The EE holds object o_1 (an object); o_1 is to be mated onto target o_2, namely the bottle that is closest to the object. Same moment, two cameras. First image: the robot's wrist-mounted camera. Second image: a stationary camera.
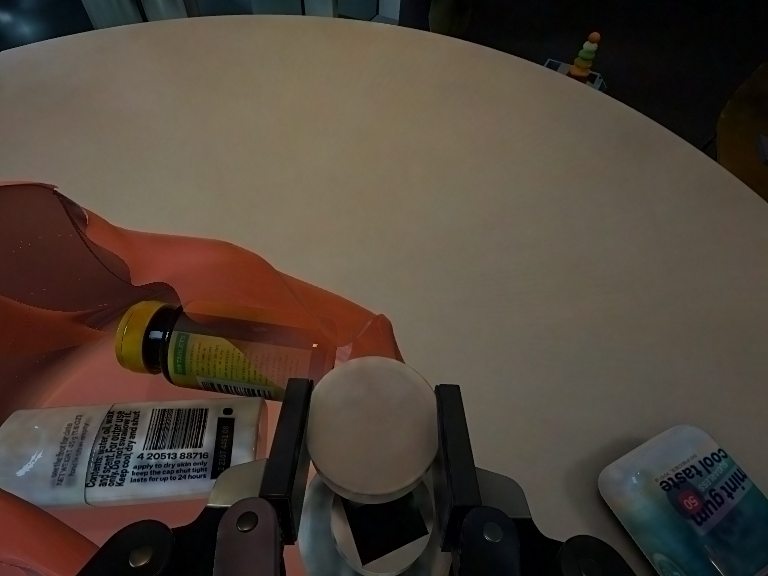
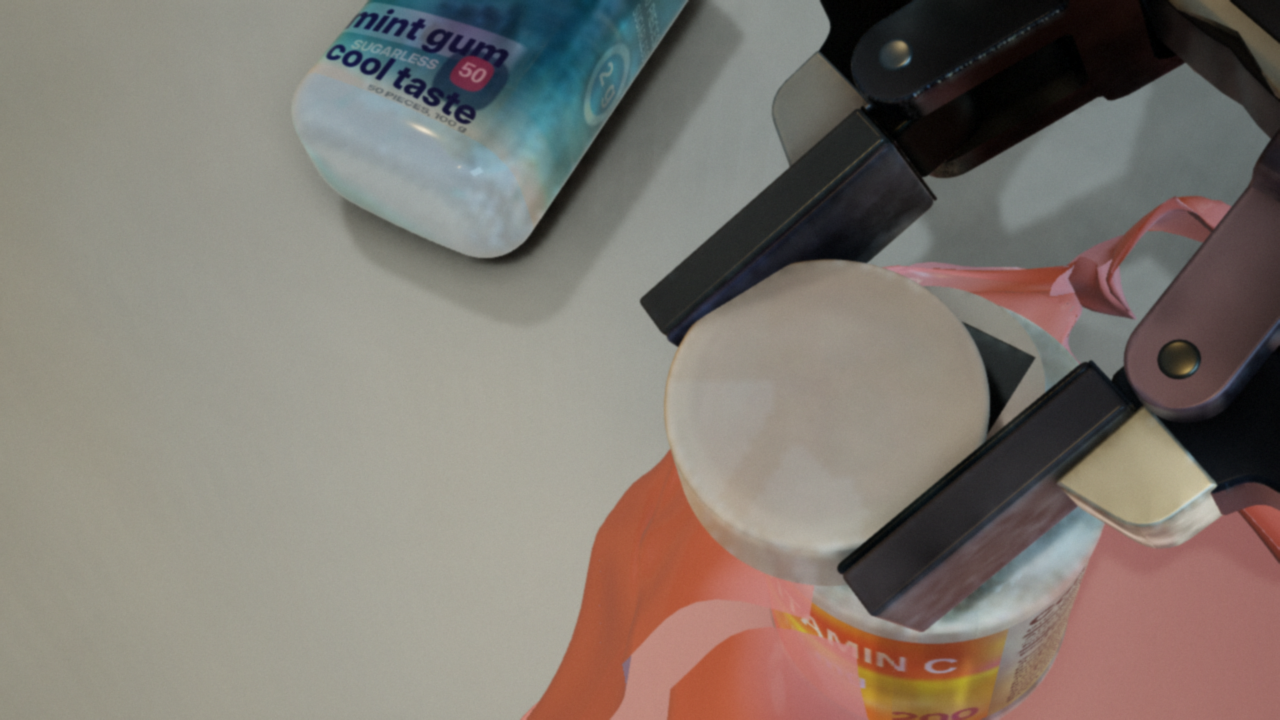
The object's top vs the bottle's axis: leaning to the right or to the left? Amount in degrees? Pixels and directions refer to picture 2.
0°

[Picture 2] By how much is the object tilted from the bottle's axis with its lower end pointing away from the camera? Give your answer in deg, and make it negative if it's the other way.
1

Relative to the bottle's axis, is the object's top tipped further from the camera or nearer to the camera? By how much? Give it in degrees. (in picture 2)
nearer, 1°

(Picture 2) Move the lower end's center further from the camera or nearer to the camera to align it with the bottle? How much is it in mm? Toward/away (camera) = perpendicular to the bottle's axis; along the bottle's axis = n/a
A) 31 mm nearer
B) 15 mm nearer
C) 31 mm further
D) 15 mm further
D
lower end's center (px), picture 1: [372, 432]
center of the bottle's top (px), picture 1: [382, 511]
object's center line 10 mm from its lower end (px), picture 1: [373, 421]
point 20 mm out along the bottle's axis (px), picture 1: [386, 500]
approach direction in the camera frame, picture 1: [-0.05, 0.58, 0.81]
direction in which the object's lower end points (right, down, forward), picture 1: [-0.04, 0.59, 0.81]
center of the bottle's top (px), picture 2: [930, 381]
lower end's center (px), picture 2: [827, 439]
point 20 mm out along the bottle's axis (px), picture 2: [935, 308]
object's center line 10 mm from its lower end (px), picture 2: [824, 405]
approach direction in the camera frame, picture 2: [0.14, 0.47, 0.87]
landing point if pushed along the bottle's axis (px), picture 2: [830, 478]
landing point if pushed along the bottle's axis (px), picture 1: [371, 443]
